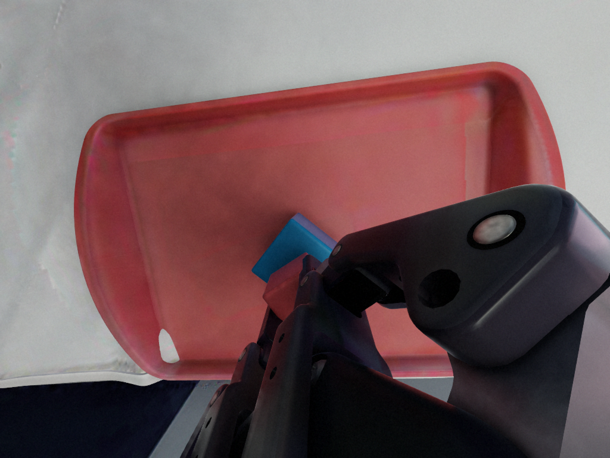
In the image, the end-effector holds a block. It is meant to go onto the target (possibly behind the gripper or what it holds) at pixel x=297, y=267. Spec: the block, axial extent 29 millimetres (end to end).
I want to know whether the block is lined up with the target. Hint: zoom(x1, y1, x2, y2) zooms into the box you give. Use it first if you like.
zoom(220, 180, 390, 350)
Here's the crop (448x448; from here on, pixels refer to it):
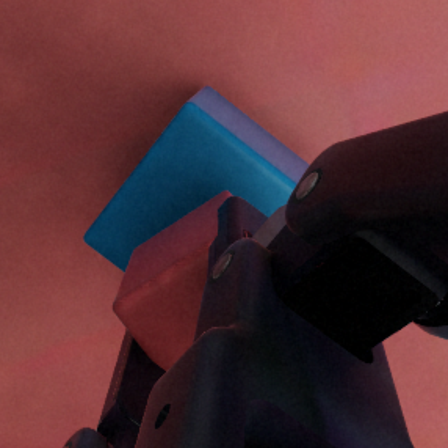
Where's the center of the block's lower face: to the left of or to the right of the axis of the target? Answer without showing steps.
Right
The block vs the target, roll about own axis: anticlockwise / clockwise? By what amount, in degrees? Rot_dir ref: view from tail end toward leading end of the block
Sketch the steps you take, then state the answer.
Across its leading end, its midline runs from (164,293) to (259,232)
Matched to the target, that would run from (177,305) to (247,220)
So it's rolled about 18° clockwise
=> Clockwise, 18 degrees
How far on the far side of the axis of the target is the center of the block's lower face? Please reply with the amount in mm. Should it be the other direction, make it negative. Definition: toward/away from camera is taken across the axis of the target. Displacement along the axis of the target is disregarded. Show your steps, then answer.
Leading end at (211,263), target at (204,229)
Gap along the axis ≈ 9.6 mm
Pushed straight on, it lands at (215,248)
Its miss has a component of 15.9 px further from the camera
Scale that way ≈ 3.51 px/mm
Offset = 15.9 / 3.51 = 4.5 mm
=> 4.5
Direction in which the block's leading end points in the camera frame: [-0.01, -0.19, 0.98]
